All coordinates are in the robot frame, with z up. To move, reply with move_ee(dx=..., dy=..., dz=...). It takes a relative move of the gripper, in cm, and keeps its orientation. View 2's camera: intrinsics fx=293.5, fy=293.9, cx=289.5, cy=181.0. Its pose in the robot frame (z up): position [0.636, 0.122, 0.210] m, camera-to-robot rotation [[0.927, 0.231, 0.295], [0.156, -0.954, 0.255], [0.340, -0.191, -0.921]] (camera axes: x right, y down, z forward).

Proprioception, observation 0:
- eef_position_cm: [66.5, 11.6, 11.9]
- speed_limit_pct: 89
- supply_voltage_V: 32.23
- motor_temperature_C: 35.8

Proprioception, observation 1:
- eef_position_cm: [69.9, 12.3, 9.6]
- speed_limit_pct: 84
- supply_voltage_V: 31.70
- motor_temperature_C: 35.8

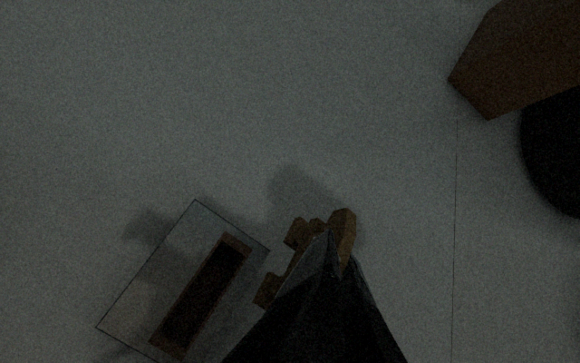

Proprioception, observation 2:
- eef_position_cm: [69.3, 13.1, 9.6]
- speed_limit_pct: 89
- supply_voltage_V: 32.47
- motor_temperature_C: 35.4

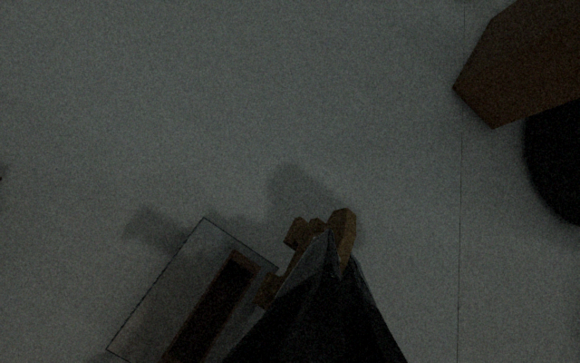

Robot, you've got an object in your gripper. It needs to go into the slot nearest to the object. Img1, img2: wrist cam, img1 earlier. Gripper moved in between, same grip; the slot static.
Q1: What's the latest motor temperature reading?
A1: 35.4 C
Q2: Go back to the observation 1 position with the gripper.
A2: move_ee(dx=0.6, dy=-0.8, dz=0.0)
